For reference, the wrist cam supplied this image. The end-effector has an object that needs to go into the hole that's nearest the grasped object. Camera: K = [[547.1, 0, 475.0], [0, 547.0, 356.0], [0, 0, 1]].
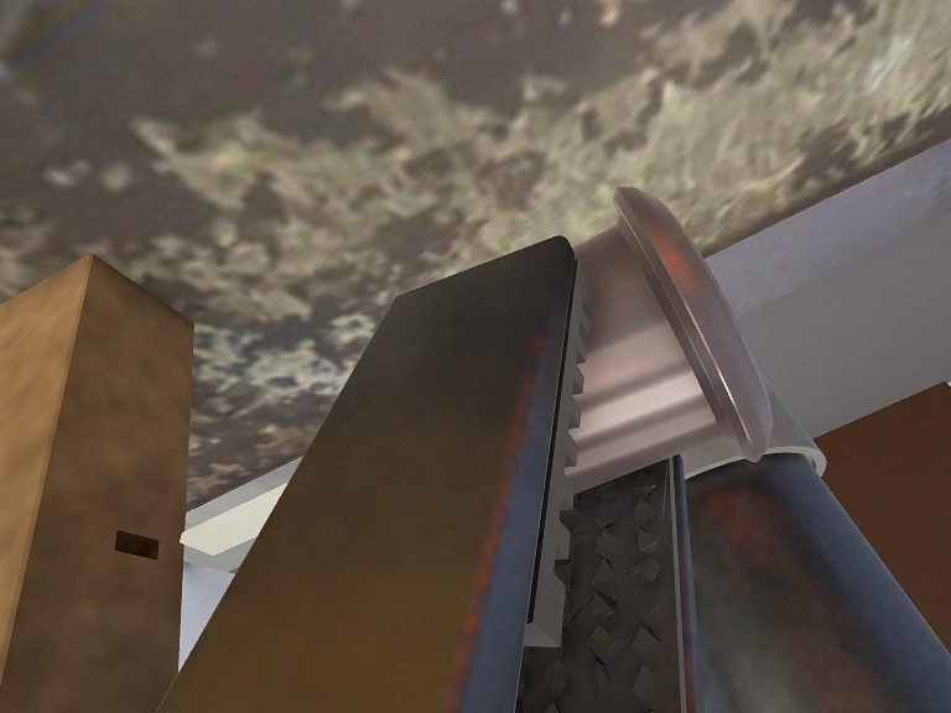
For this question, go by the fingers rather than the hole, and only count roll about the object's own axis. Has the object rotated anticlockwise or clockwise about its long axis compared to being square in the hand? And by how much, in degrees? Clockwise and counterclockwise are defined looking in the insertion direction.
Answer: 9° anticlockwise
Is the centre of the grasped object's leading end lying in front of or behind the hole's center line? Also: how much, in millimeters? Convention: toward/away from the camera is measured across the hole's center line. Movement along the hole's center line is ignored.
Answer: 0.3 mm in front
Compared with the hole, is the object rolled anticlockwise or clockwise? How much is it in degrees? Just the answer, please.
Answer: 10° clockwise
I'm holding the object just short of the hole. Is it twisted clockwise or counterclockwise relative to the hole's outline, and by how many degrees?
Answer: Clockwise, 10 degrees.
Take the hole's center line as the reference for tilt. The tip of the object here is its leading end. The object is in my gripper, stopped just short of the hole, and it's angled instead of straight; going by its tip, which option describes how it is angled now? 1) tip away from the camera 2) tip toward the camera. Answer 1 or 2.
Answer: 1
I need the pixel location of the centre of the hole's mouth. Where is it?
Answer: (137, 545)
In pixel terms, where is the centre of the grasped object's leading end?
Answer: (197, 544)
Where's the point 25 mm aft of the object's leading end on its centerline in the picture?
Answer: (306, 494)
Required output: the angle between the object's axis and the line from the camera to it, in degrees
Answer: 42
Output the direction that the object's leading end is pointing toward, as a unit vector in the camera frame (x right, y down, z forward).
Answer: [-0.86, 0.43, 0.29]
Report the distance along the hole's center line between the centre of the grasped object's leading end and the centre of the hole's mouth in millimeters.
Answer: 11.3 mm
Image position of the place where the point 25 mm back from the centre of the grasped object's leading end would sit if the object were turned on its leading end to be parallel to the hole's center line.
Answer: (318, 489)
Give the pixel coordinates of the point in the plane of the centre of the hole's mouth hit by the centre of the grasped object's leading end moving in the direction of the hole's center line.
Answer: (145, 568)
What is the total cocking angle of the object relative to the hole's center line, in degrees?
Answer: 9
